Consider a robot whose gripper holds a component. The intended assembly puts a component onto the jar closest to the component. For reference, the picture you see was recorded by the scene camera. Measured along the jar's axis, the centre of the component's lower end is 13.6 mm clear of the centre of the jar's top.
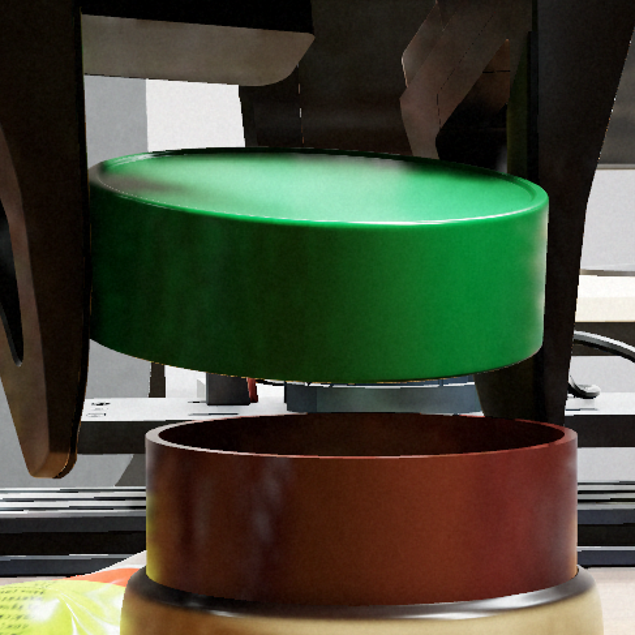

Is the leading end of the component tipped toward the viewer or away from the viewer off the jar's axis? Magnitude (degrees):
9° away

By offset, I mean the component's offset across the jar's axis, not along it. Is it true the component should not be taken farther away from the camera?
Yes

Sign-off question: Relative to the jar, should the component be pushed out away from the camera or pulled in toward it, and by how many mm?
In toward the camera, 11.8 mm

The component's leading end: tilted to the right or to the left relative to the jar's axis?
Left

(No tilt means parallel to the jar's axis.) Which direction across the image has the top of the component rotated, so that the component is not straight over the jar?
Right

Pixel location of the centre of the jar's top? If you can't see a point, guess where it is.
(362, 432)

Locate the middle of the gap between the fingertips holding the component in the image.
(311, 458)

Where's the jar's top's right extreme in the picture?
(579, 430)

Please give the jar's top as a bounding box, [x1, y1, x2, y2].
[145, 411, 576, 457]

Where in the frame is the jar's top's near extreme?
(364, 457)

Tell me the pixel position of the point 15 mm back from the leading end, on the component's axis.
(314, 223)

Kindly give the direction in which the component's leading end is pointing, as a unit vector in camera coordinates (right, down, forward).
[-0.05, 0.98, 0.21]

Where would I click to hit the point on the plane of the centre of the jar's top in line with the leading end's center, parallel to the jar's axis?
(310, 423)
